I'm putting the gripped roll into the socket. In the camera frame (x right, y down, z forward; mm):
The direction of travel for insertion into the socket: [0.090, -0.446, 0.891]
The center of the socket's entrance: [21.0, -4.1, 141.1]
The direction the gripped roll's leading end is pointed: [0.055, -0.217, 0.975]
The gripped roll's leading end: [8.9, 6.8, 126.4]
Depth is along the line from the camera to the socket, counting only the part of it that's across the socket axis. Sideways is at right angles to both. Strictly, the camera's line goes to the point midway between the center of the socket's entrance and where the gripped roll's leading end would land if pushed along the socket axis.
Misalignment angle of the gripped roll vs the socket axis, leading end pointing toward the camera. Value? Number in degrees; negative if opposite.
-14
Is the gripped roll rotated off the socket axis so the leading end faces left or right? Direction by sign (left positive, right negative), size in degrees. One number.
3
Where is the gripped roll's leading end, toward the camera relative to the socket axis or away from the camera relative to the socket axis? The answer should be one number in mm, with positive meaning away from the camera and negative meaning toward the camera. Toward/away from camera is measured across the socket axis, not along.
3
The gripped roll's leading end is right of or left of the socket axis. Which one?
left
